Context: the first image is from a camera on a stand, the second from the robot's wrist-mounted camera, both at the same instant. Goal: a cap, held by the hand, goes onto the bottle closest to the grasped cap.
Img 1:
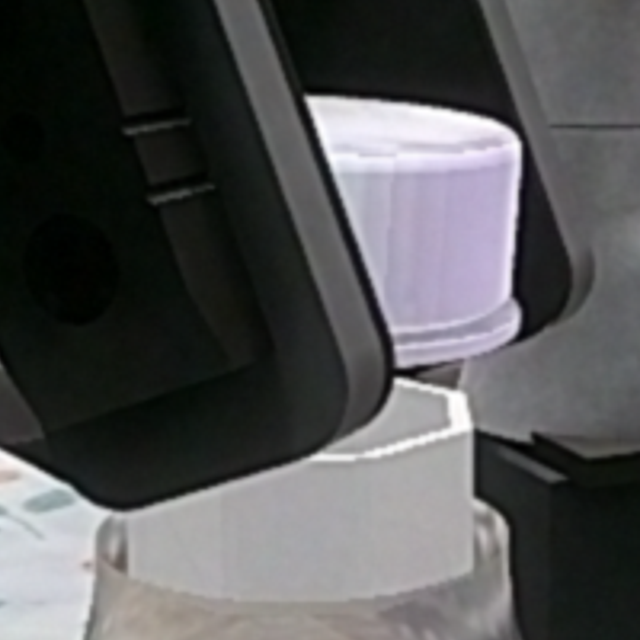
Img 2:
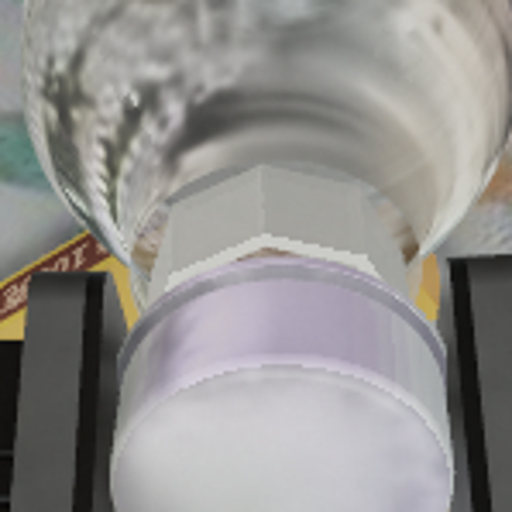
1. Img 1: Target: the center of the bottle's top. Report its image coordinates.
(299, 411)
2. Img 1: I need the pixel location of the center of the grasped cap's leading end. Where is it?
(295, 314)
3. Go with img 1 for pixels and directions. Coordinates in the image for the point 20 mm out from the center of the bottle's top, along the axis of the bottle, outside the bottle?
(295, 131)
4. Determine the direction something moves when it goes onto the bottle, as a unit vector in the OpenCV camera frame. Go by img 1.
[0.01, 0.99, 0.17]
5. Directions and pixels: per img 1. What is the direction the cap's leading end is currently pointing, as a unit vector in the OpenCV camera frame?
[-0.05, 0.98, 0.18]
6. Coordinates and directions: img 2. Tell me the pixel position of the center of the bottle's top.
(278, 337)
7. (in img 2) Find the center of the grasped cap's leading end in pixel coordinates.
(283, 389)
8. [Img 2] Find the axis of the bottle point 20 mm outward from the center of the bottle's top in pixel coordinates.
(282, 494)
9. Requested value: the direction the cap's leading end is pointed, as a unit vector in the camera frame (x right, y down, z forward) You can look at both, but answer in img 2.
[-0.03, -0.60, 0.80]
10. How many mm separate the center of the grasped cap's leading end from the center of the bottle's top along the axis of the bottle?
7.1 mm
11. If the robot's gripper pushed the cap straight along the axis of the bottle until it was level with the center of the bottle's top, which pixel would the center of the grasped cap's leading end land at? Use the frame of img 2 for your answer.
(282, 337)
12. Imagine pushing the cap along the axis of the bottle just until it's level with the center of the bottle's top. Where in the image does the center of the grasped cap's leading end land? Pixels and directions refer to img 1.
(296, 412)
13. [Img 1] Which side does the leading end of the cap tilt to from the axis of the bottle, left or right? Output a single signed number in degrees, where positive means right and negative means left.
-3
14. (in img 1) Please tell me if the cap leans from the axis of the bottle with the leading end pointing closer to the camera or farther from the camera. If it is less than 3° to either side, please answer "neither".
neither
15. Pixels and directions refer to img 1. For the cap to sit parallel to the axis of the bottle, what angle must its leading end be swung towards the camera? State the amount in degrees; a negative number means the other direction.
1
